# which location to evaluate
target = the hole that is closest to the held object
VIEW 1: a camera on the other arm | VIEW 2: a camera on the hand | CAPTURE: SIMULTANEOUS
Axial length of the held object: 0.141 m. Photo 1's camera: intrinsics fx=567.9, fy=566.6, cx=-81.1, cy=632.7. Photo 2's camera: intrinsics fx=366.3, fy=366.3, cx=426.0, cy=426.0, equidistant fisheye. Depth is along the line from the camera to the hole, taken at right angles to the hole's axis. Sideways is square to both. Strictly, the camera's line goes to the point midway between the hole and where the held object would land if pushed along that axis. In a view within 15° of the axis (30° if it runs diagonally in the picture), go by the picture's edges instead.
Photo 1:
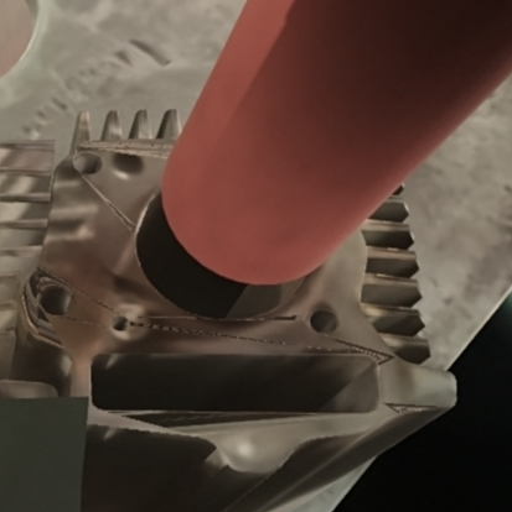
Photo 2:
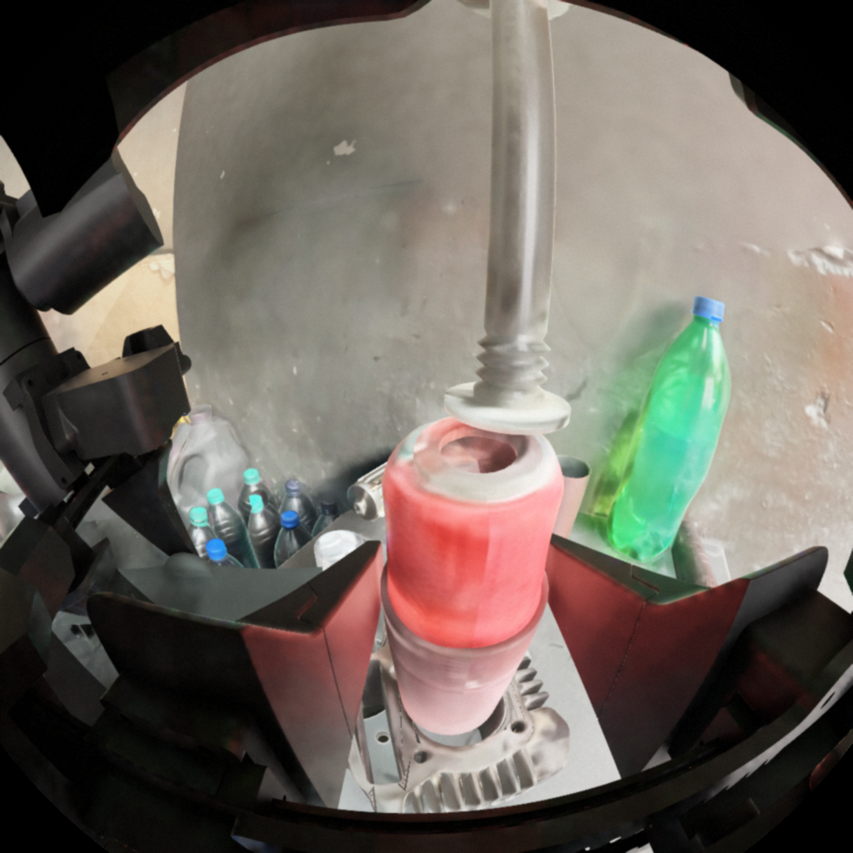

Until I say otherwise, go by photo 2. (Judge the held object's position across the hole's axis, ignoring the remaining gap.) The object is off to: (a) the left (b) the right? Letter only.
a

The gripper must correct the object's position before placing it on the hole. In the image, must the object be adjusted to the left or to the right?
To the right

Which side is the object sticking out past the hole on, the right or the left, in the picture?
left

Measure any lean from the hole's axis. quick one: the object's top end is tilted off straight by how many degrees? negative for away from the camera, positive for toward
+6°

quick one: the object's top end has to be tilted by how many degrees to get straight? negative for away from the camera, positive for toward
-6°

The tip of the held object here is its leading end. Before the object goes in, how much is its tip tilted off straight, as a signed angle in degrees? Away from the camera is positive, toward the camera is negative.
+6°
